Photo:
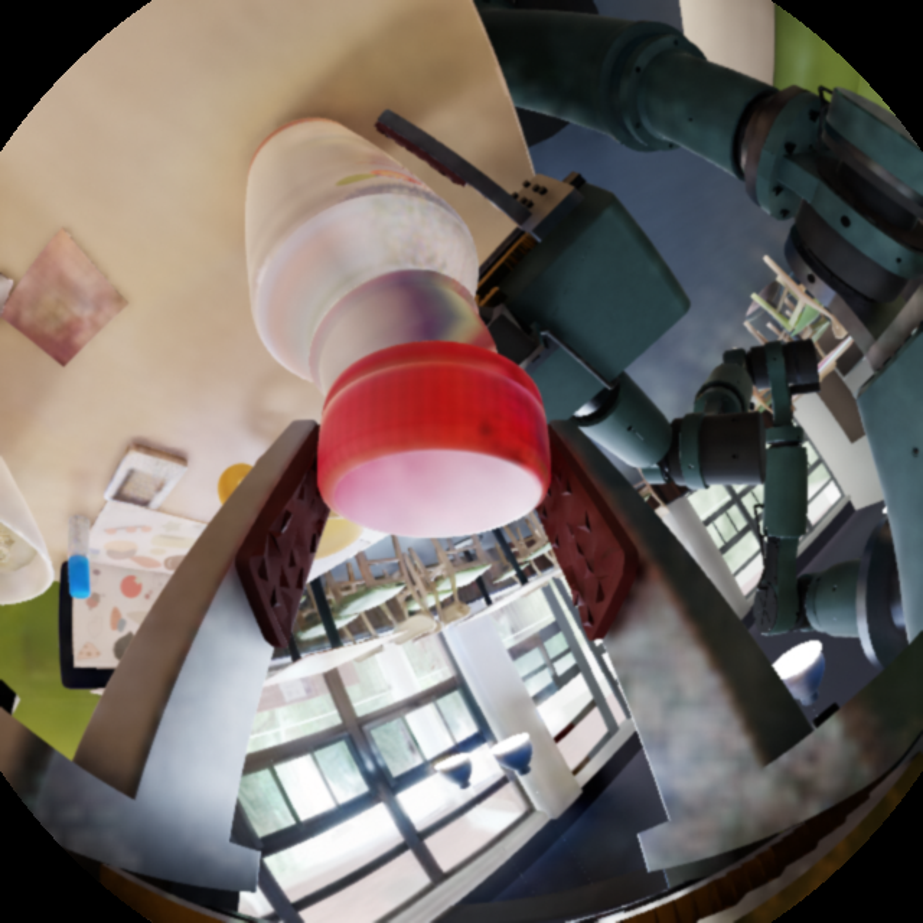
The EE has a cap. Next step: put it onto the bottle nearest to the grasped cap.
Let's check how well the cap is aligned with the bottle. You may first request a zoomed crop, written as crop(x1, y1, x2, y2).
crop(250, 260, 560, 570)
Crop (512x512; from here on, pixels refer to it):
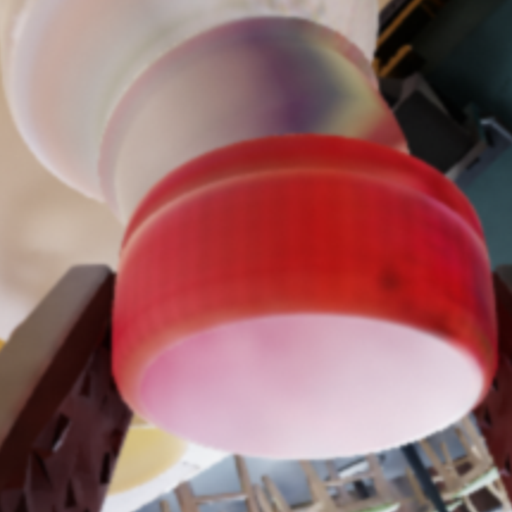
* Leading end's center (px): (303, 265)
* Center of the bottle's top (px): (279, 213)
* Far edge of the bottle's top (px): (314, 280)
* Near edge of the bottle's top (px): (230, 116)
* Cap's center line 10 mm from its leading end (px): (304, 341)
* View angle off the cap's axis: 54 degrees
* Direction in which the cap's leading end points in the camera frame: [-0.05, -0.87, 0.50]
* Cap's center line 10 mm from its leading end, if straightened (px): (339, 335)
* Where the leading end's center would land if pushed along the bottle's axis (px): (276, 213)

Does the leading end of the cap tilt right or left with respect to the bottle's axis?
Right

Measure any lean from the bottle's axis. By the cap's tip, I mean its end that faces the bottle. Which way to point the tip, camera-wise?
Toward the camera.

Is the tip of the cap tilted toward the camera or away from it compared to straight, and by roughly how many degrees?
Away from the camera, 7°
